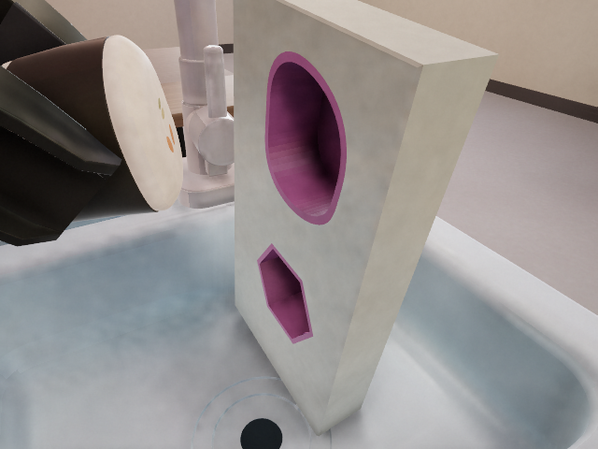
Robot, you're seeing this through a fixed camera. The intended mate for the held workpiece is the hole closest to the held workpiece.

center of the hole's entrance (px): (298, 142)
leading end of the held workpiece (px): (167, 124)
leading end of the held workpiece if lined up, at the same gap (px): (175, 169)
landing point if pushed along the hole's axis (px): (297, 102)
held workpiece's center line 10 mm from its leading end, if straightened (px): (124, 131)
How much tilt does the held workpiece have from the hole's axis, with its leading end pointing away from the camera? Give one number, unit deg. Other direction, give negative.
-24.3
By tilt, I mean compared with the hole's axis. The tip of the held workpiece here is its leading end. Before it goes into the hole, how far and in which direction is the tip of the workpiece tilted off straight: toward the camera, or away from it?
24.3° toward the camera
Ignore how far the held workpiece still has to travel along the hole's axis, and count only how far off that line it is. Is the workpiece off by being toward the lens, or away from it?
Toward the lens, 4 mm.
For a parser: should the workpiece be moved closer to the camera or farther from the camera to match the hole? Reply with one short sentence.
It should be moved farther from the camera.
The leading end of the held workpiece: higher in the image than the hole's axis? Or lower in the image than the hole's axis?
higher
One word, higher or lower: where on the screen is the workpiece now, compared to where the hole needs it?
higher
